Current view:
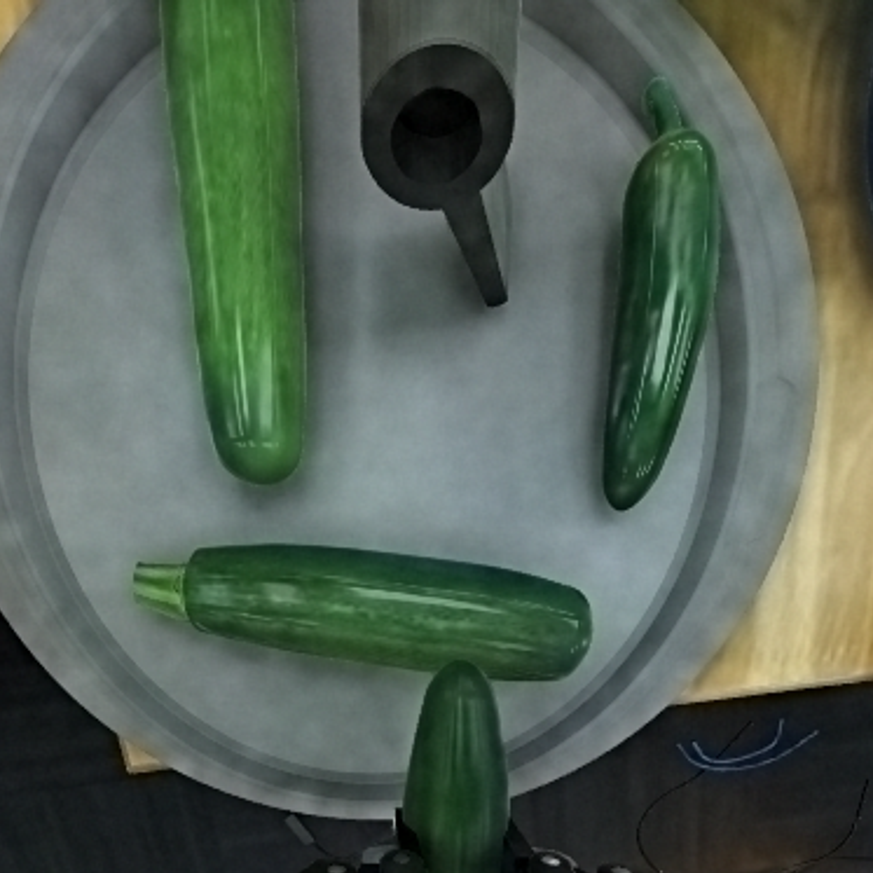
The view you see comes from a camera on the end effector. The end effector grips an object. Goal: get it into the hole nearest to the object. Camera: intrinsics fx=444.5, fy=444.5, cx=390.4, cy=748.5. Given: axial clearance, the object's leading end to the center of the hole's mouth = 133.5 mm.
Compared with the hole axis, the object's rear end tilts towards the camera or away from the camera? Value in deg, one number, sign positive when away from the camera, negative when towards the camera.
0

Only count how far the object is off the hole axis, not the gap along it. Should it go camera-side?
No.

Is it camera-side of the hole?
Yes.
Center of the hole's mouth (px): (436, 140)
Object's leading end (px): (461, 659)
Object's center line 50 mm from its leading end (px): (456, 802)
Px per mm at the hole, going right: 3.9
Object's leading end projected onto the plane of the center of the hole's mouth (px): (480, 123)
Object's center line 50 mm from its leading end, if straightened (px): (455, 803)
